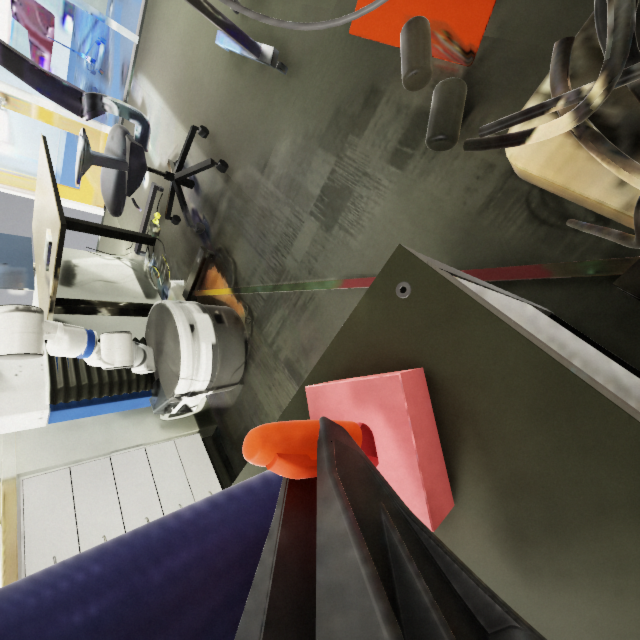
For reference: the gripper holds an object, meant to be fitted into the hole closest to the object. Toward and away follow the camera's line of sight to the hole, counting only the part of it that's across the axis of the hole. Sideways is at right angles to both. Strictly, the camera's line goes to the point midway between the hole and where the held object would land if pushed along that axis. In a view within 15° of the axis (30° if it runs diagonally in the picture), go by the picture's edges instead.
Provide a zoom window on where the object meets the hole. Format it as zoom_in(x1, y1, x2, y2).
zoom_in(250, 360, 450, 560)
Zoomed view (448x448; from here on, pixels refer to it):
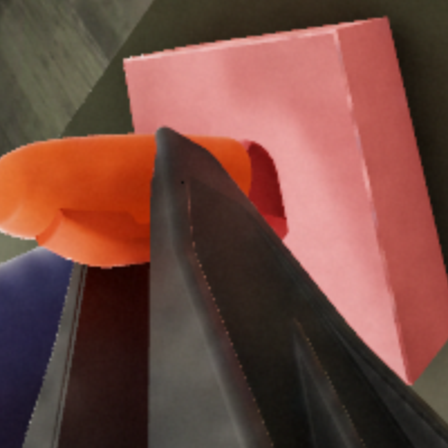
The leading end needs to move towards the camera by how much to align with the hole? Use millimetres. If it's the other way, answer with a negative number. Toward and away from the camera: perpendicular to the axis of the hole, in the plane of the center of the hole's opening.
-6.9
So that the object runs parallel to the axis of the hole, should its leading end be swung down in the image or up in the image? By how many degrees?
Up, 15°
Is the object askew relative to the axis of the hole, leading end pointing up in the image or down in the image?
Down
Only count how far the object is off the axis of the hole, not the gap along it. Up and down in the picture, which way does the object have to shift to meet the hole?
Down
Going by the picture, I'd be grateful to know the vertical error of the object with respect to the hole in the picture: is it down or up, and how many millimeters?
Up, 2.6 mm
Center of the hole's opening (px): (242, 193)
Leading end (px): (216, 191)
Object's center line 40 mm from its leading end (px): (57, 193)
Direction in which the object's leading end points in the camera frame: [0.71, 0.27, 0.65]
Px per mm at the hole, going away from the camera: 3.4
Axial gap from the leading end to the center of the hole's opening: 15.4 mm
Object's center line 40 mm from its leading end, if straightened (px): (63, 264)
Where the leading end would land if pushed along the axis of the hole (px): (258, 171)
